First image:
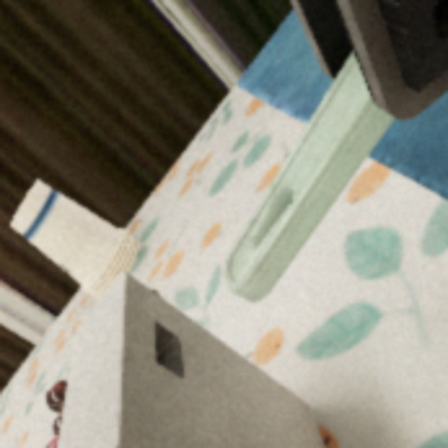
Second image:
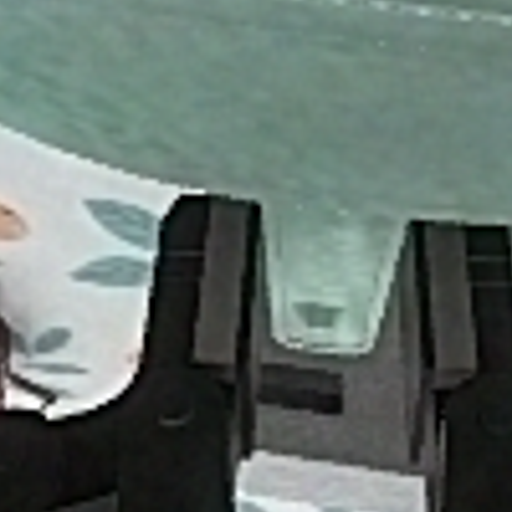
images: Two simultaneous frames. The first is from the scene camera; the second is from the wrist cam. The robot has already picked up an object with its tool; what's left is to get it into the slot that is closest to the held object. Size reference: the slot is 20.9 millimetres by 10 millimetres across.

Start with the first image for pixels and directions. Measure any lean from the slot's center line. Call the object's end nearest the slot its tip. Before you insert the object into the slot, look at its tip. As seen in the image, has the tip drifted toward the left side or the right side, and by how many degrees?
The right side, 10 degrees
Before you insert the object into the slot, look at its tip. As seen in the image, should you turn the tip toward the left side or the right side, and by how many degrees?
The left side, 10 degrees
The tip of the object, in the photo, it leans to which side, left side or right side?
right
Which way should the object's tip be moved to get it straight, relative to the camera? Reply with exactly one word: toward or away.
toward
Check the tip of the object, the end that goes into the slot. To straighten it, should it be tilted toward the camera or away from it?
Toward the camera
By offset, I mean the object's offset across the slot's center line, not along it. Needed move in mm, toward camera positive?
-3.7 mm
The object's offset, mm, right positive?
1.8 mm
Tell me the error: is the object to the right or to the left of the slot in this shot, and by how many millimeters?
To the right, 1.8 millimeters
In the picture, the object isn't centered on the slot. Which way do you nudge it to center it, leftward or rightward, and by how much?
Leftward, 1.8 mm
